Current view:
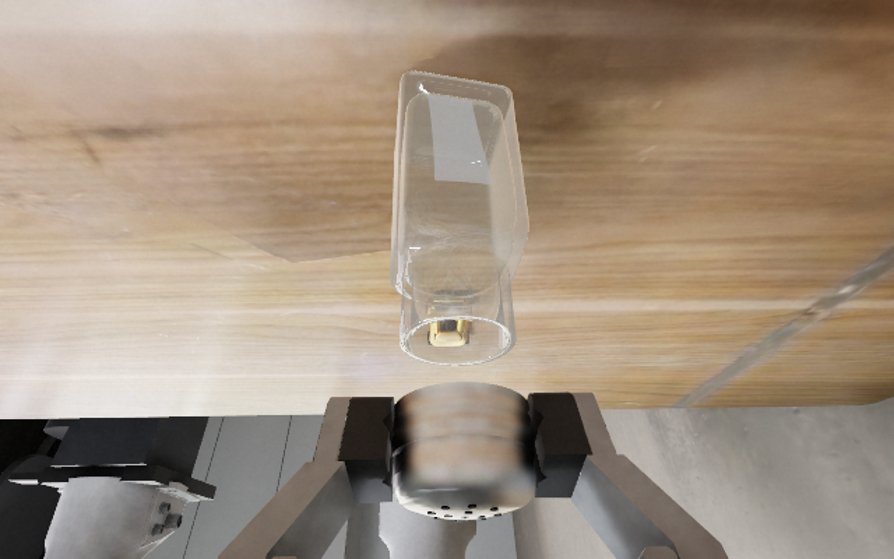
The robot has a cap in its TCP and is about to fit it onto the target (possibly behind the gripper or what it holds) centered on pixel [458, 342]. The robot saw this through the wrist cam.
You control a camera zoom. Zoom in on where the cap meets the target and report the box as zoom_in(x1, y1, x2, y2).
zoom_in(320, 259, 620, 559)
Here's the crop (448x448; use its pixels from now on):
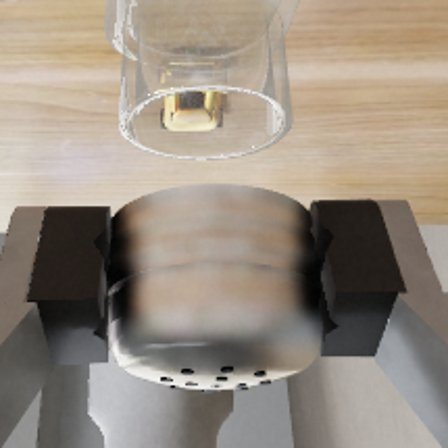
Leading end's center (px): [211, 229]
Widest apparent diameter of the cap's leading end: 203 px
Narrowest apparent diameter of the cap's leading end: 80 px
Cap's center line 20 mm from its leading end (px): [215, 366]
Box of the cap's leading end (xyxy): [110, 183, 312, 264]
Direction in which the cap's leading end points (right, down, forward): [-0.01, -0.77, 0.64]
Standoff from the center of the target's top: 16.6 mm
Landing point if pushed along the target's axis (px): [207, 135]

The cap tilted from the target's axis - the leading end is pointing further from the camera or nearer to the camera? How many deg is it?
Further, 5°

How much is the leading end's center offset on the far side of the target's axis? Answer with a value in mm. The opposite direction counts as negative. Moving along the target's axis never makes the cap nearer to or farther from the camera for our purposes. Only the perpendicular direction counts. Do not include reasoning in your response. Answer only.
3.9

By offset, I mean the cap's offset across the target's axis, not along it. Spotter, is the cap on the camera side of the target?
No

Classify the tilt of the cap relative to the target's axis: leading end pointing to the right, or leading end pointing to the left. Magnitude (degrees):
0°
